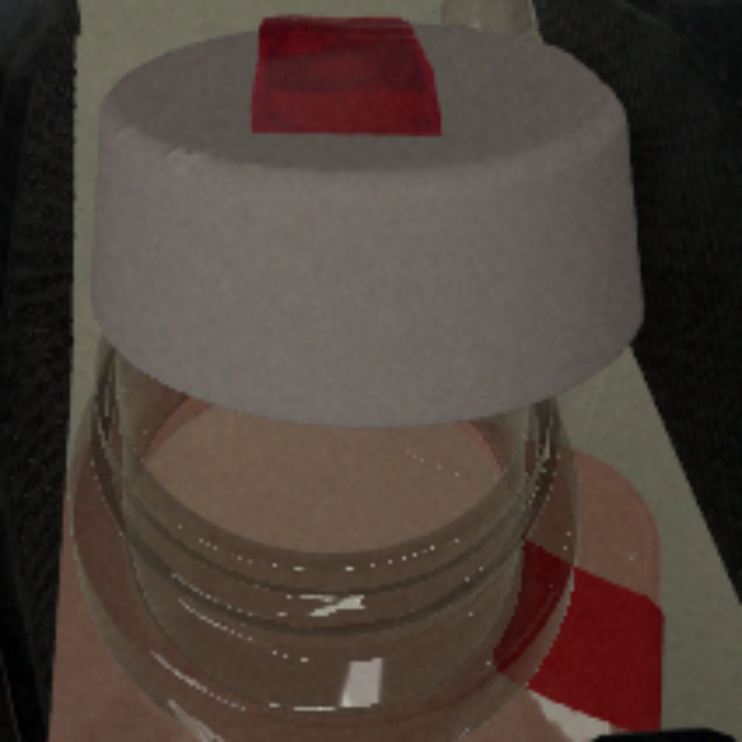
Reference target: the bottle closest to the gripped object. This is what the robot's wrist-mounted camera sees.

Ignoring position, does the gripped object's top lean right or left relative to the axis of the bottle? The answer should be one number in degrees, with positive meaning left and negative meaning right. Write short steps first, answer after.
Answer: Bottom at (363, 275)
10 mm back along its center line: (359, 143)
If it were straight, that would be at (365, 168)
The difference has a component of 4.8 px left
At about 13.87 px/mm, that's 4.8 / 13.87 = 0.3 mm
Its top leans asin(0.3 / 10) = 2° that way, so its bottom points right
Final answer: 2
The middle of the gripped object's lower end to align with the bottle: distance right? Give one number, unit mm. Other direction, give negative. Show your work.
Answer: Bottom at (363, 275), bottle at (321, 350)
Gap along the axis ≈ 8.4 mm
Pushed straight on, it lands at (363, 357)
Its miss has a component of 42.1 px right
Scale that way ≈ 12.97 px/mm
Offset = 42.1 / 12.97 = 3.2 mm
Final answer: -3.2
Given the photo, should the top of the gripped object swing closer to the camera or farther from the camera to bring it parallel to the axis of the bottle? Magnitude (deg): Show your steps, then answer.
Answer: If it were straight, the gripped object would be seen about 45° from end-on
It's seen about 65° from end-on
Its top leans 65 - 45 = 20° farther from the camera, so its bottom points closer to the camera
Final answer: 20 degrees closer
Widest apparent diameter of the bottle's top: 462 px
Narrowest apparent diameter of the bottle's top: 373 px
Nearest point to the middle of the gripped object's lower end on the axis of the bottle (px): (320, 268)
